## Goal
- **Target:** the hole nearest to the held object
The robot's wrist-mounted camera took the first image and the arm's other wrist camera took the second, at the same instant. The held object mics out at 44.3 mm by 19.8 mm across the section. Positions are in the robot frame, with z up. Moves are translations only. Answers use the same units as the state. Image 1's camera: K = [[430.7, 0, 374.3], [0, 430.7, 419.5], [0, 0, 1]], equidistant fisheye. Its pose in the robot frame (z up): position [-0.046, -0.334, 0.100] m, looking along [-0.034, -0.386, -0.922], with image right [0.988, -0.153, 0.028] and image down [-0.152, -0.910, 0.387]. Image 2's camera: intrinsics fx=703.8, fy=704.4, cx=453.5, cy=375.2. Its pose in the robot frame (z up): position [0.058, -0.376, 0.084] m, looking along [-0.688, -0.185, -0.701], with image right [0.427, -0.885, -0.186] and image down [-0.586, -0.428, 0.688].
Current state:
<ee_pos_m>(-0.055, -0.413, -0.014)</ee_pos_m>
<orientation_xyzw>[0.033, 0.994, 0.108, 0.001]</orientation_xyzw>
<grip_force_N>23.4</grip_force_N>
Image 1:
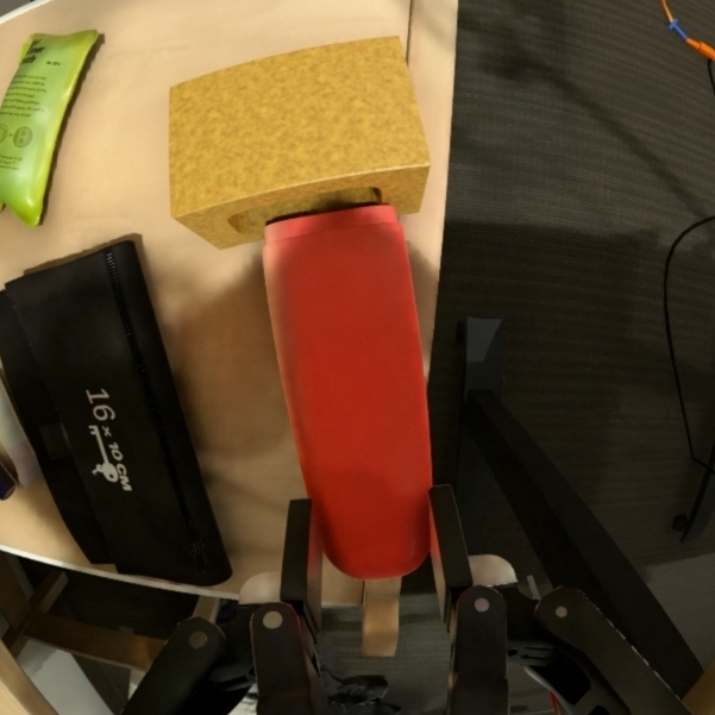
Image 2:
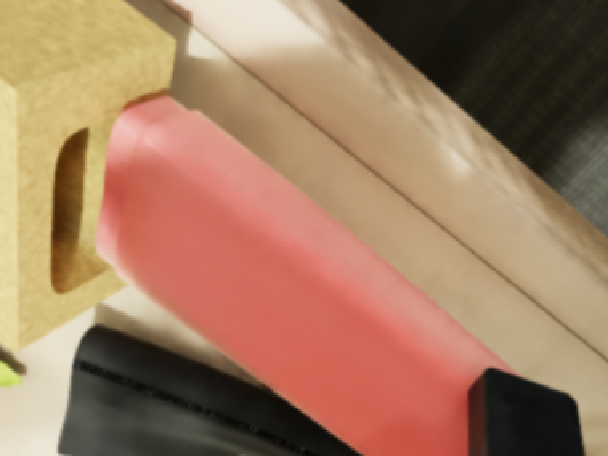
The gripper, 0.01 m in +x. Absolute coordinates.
(-0.045, -0.413, -0.014)

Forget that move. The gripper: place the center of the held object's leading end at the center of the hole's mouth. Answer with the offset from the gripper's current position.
(-0.006, 0.004, 0.007)
